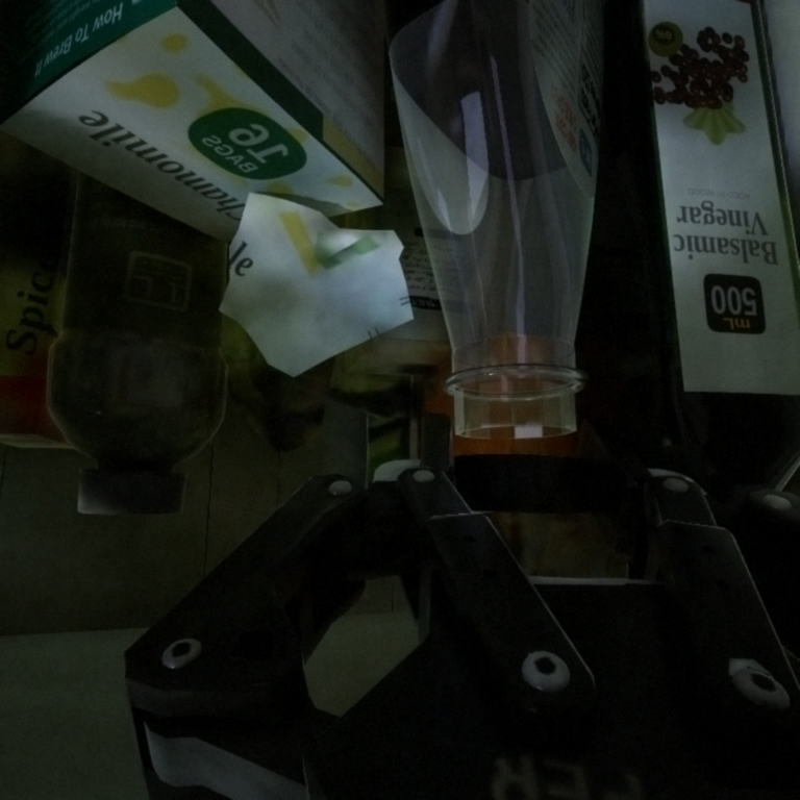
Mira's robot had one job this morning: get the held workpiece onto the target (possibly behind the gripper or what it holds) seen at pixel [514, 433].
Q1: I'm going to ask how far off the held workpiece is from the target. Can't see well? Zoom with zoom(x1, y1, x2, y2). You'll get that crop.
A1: zoom(410, 370, 650, 610)
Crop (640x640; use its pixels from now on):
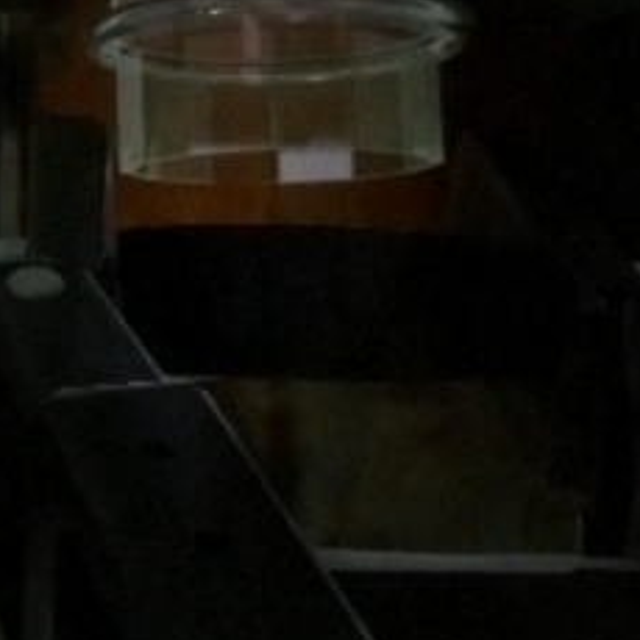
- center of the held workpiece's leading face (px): [282, 234]
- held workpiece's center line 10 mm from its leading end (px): [284, 327]
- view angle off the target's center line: 83.3°
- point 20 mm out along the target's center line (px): [283, 361]
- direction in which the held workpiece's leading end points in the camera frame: [0.02, -0.99, 0.16]
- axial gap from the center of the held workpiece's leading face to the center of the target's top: 6.4 mm
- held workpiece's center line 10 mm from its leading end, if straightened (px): [285, 327]
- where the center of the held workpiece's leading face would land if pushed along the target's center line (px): [281, 176]
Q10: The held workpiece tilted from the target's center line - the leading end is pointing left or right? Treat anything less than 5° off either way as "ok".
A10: ok
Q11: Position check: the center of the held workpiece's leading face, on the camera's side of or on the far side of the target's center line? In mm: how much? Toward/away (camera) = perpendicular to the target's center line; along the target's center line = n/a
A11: Hard to tell from this view: somewhere between 1.0 mm to the camera's side and 10.0 mm to the far side. A closer look or another angle would help.
